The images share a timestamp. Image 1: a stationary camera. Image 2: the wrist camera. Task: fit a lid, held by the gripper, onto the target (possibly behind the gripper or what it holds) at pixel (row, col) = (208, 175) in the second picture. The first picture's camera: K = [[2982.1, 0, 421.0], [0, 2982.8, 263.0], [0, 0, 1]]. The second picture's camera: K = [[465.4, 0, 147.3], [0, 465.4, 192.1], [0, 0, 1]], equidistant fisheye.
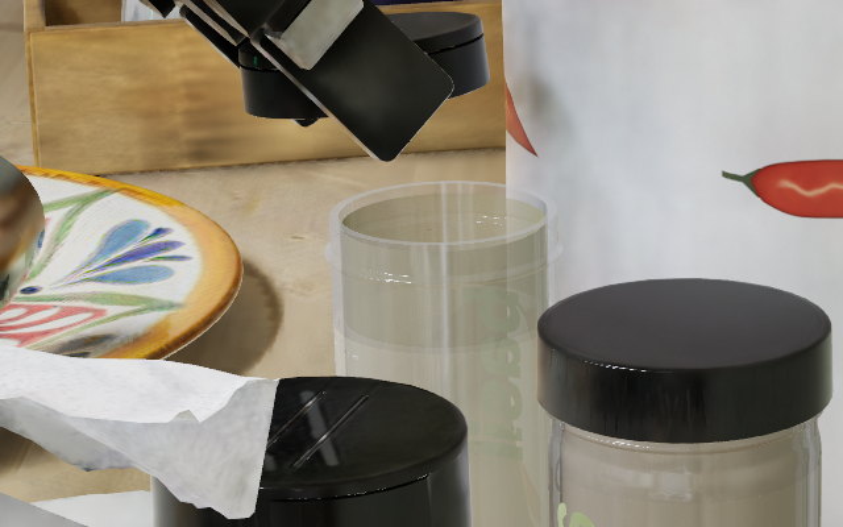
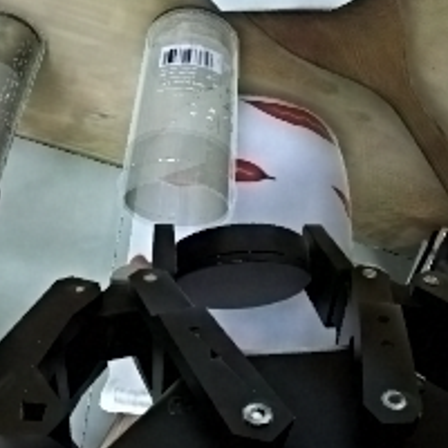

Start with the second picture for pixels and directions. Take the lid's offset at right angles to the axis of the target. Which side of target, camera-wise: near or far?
Near.
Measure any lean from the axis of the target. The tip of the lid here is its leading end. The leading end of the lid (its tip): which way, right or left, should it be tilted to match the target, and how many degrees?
Right, 7°
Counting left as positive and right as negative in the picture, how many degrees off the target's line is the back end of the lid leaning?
-7°
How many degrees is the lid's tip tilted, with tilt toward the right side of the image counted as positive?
-7°
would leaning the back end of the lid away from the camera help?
yes
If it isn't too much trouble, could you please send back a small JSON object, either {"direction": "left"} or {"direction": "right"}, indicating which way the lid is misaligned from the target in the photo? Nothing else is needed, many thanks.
{"direction": "right"}
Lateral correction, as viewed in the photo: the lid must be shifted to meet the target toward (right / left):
Left
